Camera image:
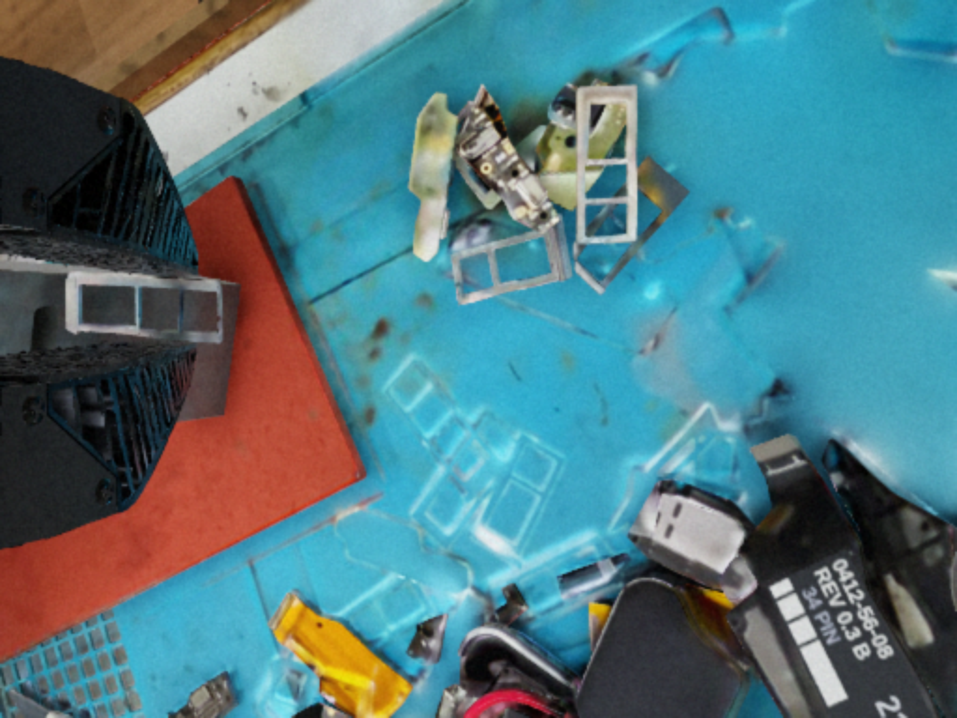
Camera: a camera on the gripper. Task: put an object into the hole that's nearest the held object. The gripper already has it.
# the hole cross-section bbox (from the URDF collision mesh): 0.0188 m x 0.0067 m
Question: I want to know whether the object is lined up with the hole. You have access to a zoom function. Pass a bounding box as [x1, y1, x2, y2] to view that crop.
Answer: [0, 190, 300, 490]
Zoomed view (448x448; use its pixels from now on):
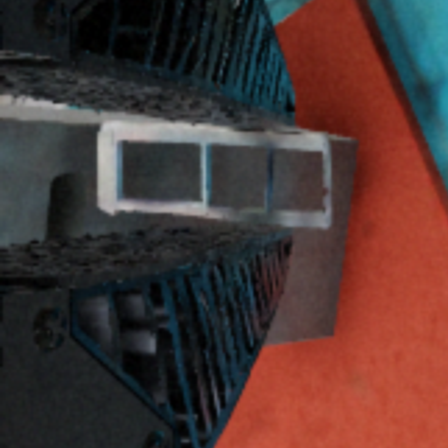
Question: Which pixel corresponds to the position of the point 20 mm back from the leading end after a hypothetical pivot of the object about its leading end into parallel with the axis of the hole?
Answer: (195, 187)
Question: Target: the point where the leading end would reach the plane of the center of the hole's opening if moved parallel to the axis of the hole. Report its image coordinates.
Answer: (74, 159)
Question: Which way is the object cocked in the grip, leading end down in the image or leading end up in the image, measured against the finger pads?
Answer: up
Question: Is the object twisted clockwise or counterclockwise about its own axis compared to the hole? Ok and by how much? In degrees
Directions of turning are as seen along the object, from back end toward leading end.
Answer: 2° counterclockwise
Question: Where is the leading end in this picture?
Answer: (100, 165)
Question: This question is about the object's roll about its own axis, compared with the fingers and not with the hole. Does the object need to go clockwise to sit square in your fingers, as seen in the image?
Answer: Yes
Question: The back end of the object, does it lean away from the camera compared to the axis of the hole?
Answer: yes
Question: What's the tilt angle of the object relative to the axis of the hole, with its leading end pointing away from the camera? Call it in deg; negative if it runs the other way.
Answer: -19
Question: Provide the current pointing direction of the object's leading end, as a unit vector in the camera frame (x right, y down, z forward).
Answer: [-1.00, -0.07, 0.07]
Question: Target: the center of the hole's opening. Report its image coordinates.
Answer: (64, 231)
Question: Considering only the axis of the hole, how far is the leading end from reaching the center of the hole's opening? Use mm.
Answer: 5.6 mm
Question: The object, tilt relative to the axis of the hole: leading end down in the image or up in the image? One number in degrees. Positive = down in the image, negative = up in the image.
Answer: 10
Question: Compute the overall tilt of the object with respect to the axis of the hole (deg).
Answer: 21
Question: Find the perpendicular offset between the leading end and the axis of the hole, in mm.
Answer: 11.3
